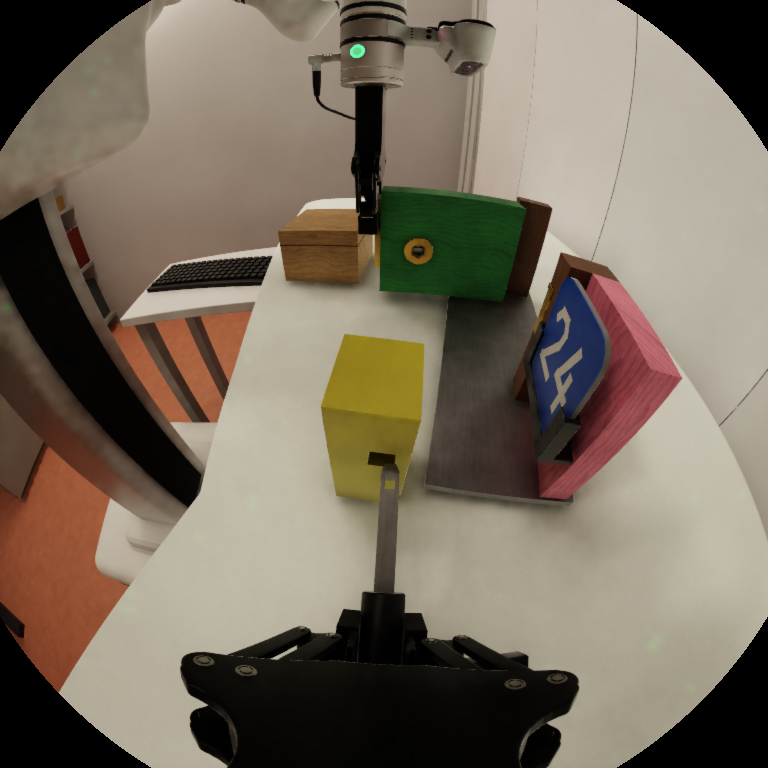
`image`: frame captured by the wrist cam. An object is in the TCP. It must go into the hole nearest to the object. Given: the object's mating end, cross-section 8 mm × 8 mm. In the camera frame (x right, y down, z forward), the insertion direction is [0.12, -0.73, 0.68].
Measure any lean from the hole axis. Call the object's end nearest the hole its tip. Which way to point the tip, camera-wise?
Away from the camera.
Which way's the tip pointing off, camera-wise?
Toward the camera.
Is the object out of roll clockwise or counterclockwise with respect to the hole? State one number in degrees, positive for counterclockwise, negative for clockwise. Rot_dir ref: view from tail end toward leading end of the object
4
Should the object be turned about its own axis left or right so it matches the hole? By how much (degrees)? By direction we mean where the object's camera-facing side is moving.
Right, 4°
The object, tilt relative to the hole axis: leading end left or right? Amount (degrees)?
Left, 4°
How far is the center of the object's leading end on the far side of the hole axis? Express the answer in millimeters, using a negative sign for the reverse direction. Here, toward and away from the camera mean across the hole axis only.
-6.2
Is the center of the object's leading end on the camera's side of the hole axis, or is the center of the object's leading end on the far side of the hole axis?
Camera's side
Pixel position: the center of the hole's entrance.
(381, 459)
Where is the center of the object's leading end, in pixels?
(390, 465)
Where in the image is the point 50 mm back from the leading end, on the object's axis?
(384, 575)
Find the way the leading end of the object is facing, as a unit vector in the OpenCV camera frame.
[0.05, -0.81, 0.59]
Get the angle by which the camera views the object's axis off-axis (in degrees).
69°
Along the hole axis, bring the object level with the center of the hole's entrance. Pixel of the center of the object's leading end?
(391, 454)
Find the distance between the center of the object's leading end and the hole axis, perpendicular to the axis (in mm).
7.8 mm
